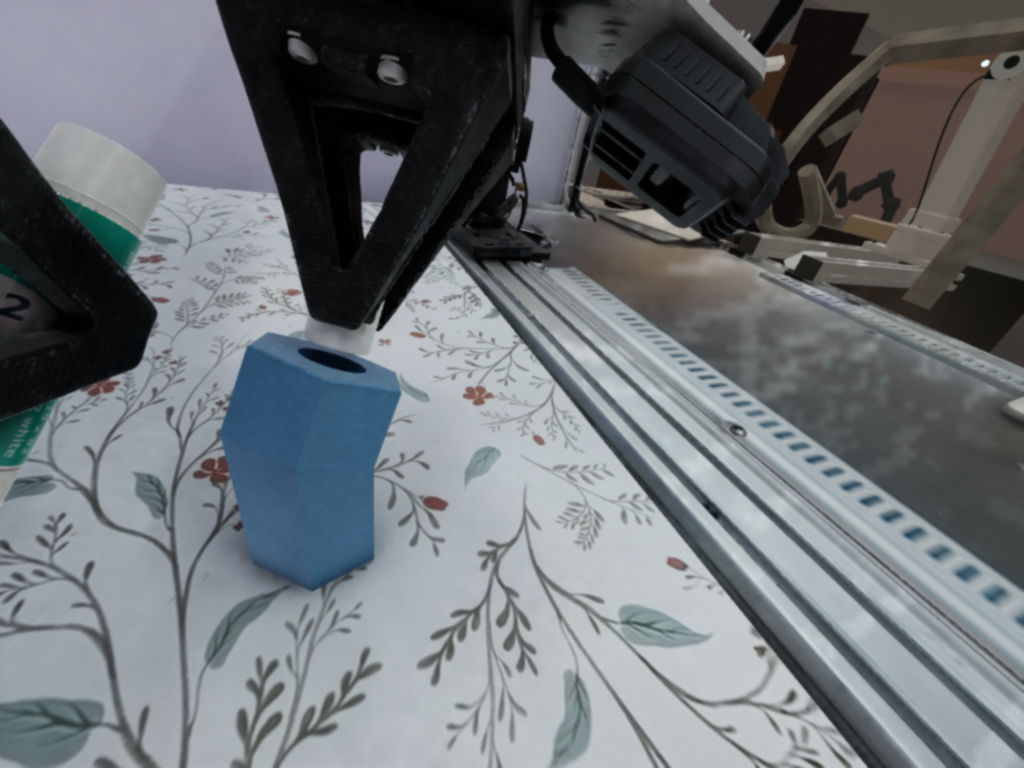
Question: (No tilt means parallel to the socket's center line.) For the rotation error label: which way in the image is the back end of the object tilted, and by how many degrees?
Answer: Left, 3°

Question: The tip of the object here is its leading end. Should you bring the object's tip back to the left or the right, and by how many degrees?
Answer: The left, 3°

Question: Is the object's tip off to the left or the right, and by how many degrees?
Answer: The right, 3°

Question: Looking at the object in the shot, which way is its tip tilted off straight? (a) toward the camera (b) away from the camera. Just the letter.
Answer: a
